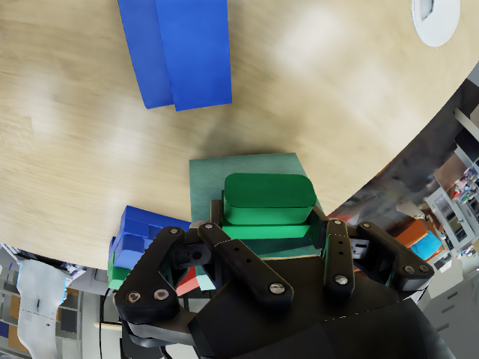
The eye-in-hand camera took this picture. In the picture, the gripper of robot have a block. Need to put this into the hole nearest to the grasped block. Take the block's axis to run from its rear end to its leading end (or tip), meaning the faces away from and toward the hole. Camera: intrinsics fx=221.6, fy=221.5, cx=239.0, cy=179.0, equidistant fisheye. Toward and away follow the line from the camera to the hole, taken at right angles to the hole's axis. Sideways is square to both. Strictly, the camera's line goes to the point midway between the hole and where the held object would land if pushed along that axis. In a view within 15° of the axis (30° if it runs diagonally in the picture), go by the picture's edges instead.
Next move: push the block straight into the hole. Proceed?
Not yet. Twist the block 8° counterclockwise, as seen from its rear end. Shift the block 15 mm right and 1 mm toward the camera. Then push it straight in.
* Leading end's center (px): [261, 220]
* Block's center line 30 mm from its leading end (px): [269, 198]
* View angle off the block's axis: 32°
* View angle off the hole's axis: 31°
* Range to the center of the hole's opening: 17.6 cm
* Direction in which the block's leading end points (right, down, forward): [-0.08, 0.65, 0.75]
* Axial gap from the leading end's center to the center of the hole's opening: 4 mm
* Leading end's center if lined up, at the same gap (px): [279, 228]
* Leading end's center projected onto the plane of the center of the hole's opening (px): [261, 223]
